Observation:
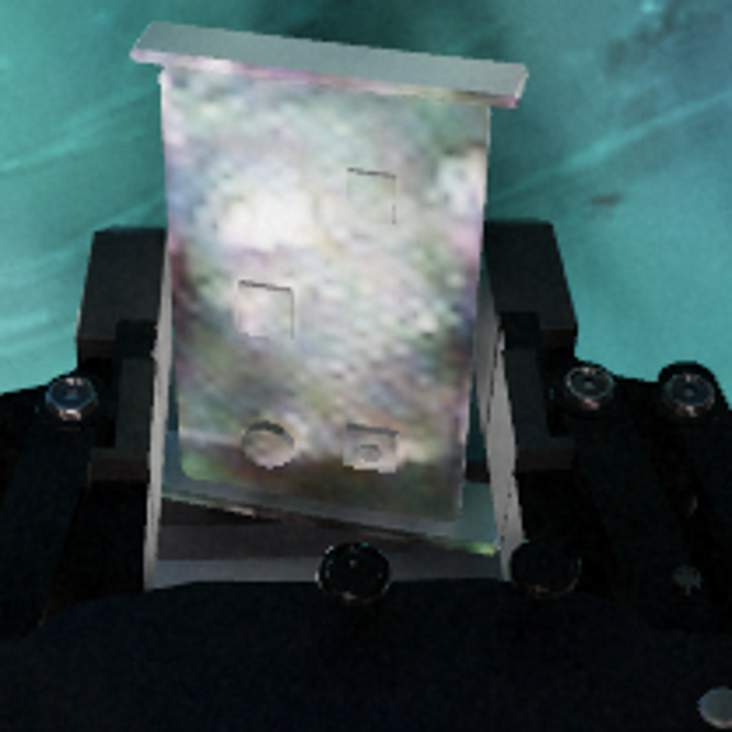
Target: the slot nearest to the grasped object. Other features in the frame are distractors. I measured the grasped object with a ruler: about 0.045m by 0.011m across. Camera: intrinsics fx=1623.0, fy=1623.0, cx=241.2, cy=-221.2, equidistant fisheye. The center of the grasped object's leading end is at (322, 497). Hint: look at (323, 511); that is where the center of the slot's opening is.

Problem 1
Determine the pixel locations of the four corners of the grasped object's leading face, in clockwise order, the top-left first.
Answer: (161, 436), (511, 495), (497, 558), (133, 493)

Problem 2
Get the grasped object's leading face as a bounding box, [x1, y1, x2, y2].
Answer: [133, 436, 511, 558]

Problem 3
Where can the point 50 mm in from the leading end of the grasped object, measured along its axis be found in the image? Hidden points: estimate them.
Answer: (326, 165)

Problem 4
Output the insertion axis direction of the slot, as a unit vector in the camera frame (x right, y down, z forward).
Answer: [0.04, 0.91, 0.40]

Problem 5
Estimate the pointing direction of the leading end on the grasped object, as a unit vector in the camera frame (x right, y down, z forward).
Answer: [0.02, 0.94, 0.34]

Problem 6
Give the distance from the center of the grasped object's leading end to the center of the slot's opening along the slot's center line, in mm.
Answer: 3 mm

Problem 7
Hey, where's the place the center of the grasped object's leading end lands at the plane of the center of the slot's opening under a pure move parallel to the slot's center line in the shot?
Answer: (322, 511)

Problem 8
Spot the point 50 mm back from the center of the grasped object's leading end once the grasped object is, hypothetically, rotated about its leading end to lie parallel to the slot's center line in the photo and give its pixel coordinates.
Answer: (316, 183)

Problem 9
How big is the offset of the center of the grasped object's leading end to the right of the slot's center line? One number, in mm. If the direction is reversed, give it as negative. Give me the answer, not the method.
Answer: 0

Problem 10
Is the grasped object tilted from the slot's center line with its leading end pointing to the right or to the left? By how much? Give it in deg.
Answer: Left, 1°

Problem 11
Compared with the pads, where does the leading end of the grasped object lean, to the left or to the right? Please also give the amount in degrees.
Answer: 0°

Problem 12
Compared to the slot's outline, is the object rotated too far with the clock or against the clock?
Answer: with

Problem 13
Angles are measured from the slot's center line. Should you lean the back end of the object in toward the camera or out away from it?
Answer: toward

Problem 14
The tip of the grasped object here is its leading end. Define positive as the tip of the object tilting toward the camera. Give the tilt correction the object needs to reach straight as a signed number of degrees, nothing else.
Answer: -4

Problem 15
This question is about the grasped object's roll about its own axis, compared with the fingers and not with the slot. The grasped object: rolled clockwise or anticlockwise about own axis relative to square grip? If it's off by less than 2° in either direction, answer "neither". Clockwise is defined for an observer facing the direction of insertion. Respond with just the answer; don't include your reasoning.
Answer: Clockwise
